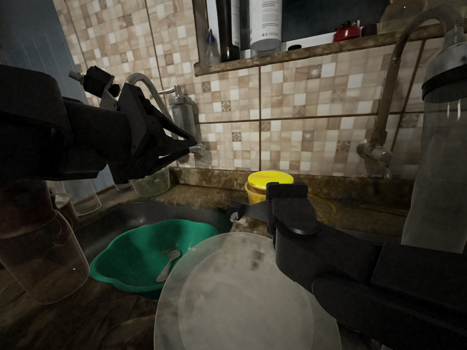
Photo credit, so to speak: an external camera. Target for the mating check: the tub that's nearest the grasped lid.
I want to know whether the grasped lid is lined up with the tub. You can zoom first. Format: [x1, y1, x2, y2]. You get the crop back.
[210, 160, 310, 260]
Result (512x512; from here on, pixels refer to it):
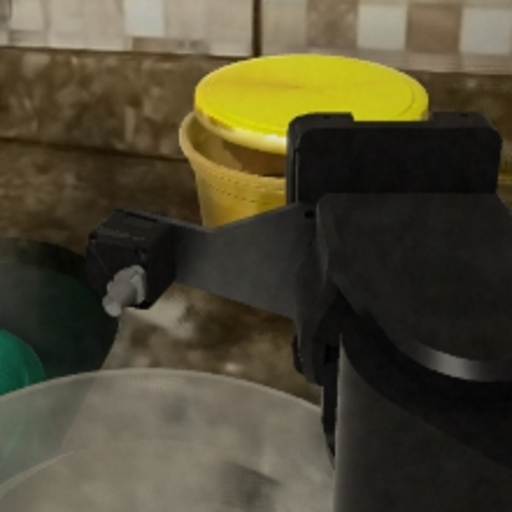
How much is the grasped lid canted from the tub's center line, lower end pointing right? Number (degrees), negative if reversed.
0
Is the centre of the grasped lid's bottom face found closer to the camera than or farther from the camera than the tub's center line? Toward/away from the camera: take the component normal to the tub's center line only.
farther
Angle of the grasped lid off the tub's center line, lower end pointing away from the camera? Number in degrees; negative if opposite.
-1
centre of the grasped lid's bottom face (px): x=307, y=107
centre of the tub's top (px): x=291, y=128
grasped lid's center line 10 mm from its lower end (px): x=308, y=89
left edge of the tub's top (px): x=179, y=126
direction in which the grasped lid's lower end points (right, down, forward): [0.06, 0.94, 0.35]
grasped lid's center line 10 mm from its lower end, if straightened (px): x=308, y=89
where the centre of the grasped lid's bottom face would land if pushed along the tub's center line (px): x=307, y=118
